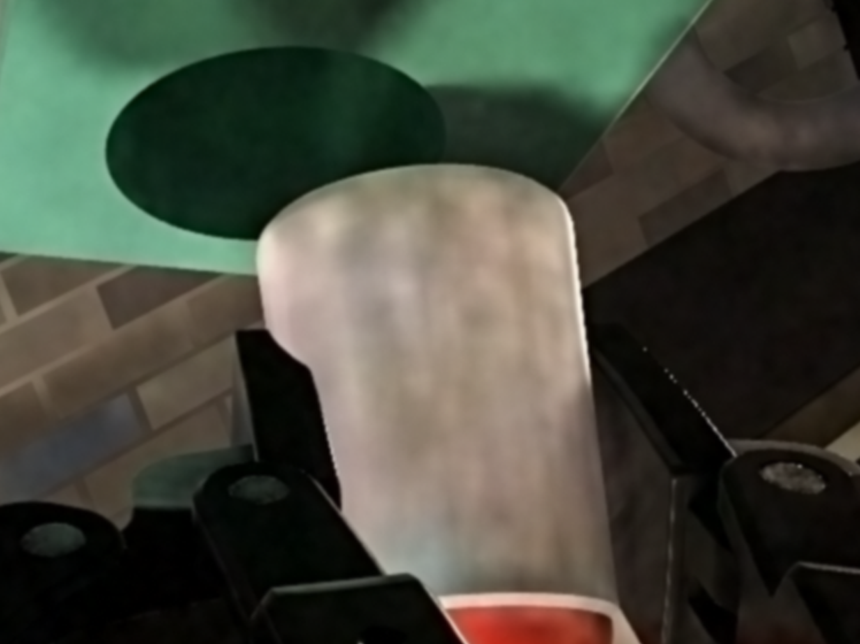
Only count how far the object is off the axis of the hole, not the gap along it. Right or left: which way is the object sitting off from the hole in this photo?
right
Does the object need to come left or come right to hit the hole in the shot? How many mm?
Left, 14 mm
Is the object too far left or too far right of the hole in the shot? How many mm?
Right, 14 mm
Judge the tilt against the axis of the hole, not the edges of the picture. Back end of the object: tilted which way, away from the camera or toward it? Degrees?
Away from the camera, 7.2°
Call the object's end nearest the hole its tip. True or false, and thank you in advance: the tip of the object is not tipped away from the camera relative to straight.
True
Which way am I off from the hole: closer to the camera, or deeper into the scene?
Deeper into the scene.
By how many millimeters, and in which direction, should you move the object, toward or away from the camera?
9 mm toward the camera
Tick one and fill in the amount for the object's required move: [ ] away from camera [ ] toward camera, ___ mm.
Toward camera, 9 mm
